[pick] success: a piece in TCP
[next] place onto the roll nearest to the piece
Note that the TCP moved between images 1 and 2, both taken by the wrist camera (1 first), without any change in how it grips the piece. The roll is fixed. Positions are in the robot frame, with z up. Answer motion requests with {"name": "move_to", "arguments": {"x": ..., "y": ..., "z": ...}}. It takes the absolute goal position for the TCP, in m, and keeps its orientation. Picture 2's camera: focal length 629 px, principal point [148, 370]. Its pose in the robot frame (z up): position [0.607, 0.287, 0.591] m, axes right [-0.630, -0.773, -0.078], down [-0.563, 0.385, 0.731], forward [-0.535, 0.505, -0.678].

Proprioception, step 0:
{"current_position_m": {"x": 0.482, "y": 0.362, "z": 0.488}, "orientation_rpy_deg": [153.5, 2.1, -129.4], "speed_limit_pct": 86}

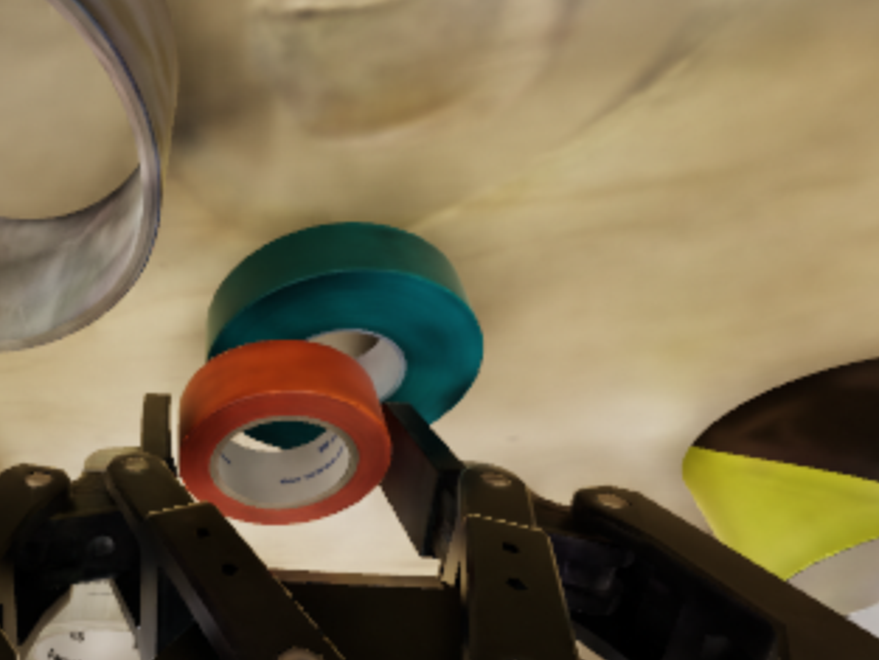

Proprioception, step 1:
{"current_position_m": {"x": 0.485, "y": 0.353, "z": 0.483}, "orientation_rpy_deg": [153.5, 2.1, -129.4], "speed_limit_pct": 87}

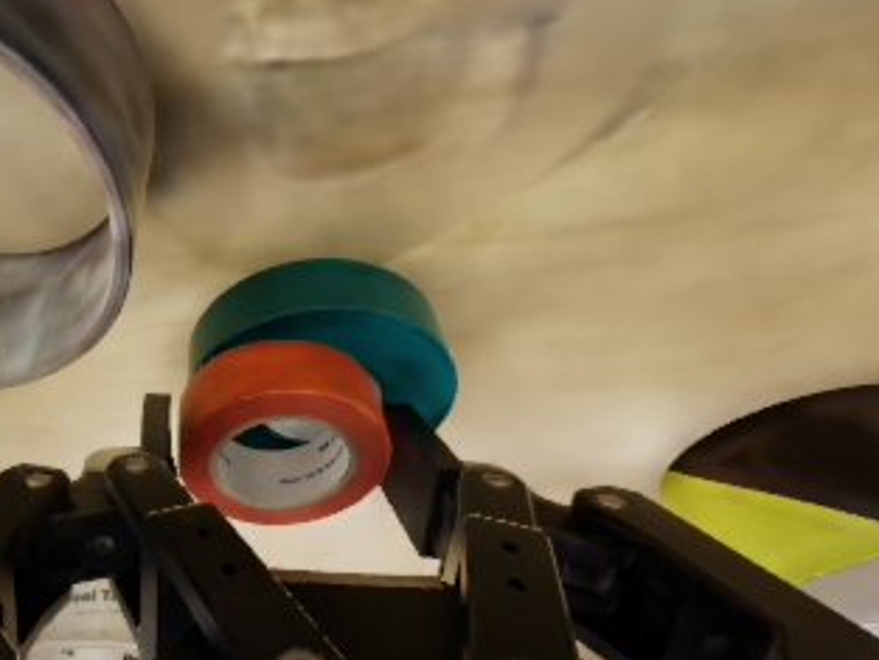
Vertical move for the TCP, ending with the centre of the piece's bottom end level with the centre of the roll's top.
{"name": "move_to", "arguments": {"x": 0.485, "y": 0.353, "z": 0.479}}
